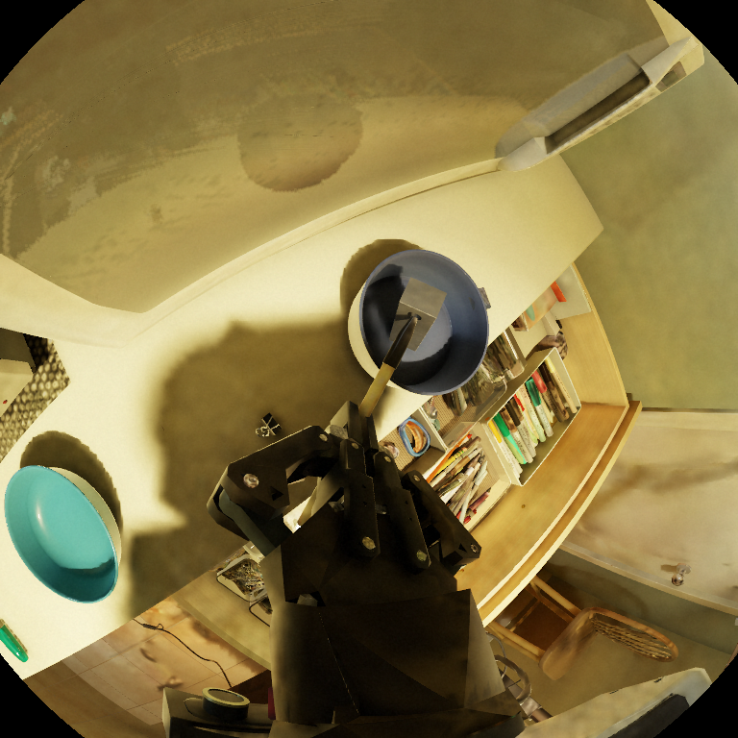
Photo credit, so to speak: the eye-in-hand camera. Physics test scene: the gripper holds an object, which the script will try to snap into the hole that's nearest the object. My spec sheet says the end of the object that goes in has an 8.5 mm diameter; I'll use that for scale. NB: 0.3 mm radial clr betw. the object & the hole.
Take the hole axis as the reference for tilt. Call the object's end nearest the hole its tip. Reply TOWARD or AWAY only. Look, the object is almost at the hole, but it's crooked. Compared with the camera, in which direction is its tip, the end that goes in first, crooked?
TOWARD
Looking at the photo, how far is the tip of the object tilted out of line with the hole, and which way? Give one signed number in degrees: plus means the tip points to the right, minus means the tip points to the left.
4°
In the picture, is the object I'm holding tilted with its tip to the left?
No
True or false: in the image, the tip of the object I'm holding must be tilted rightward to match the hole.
False
